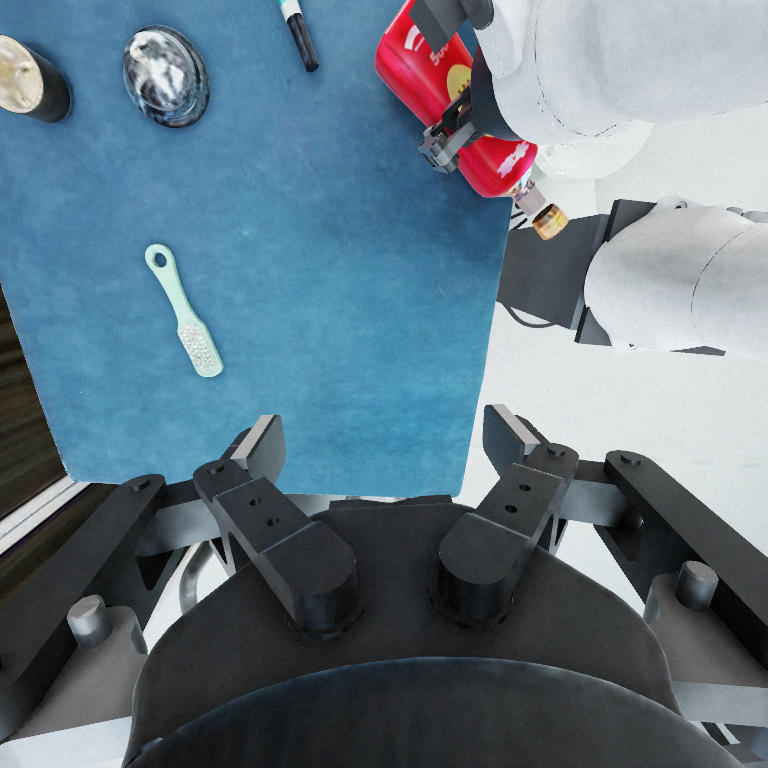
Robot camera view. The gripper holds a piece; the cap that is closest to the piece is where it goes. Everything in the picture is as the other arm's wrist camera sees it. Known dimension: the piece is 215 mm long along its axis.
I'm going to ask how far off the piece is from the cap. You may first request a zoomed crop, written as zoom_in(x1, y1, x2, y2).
zoom_in(480, 140, 590, 250)
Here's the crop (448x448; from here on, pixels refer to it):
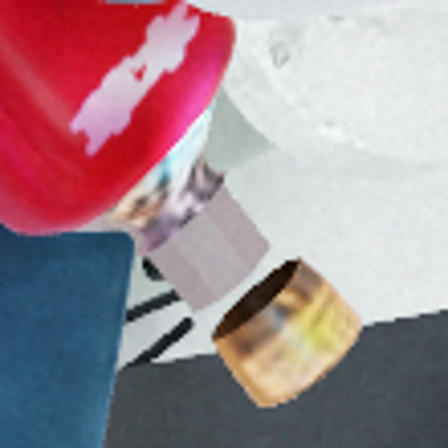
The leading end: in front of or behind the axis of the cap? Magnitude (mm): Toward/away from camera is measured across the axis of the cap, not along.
Unclear from this view: somewhere between 8.0 mm in front and 12.0 mm behind. I'd look again from closer, or from another side.
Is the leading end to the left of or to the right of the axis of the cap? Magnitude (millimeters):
1.2 mm left
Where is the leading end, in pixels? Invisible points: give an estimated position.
(229, 276)
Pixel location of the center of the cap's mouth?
(255, 299)
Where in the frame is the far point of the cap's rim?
(248, 291)
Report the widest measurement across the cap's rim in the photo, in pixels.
116
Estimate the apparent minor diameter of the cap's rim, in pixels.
23
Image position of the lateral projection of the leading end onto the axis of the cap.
(235, 274)
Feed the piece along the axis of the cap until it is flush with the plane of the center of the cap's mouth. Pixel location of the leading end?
(250, 301)
